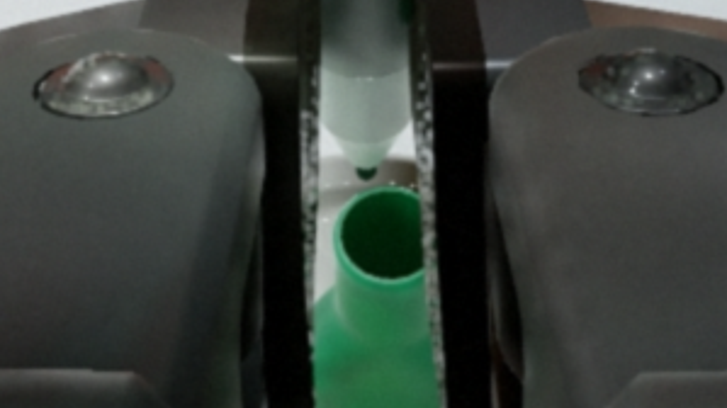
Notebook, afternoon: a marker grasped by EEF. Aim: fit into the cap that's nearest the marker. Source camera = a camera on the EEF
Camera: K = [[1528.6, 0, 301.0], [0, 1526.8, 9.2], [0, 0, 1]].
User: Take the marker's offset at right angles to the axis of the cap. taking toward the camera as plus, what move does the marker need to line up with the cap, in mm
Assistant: -2.2 mm
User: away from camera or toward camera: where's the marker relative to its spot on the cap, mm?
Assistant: toward camera, 2.2 mm
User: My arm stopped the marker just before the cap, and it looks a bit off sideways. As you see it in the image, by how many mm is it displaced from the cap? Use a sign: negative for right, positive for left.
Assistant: +2.2 mm
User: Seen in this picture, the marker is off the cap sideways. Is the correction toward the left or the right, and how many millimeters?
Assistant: Toward the right, 2.2 mm
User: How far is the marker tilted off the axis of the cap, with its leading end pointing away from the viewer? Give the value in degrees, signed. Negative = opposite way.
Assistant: 1
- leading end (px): [366, 182]
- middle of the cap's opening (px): [389, 234]
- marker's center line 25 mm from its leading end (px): [363, 20]
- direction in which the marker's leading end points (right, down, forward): [0.04, 0.57, 0.82]
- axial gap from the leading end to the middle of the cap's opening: 14.1 mm
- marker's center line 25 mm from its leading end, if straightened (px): [365, 17]
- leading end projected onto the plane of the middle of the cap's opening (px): [366, 254]
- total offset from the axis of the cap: 3.1 mm
